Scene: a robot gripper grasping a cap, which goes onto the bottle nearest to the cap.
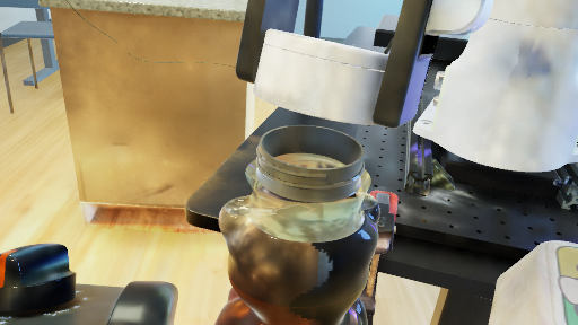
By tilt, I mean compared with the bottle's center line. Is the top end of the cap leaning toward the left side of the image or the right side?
Right side

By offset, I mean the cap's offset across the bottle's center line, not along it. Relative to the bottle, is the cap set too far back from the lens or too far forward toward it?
Too far back from the lens, 1 mm.

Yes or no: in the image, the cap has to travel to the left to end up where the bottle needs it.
Yes

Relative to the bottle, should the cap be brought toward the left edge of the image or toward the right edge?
It should be brought toward the left edge.

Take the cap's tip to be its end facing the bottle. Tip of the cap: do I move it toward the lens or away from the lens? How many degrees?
Away from the lens, 11°

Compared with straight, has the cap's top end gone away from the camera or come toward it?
Away
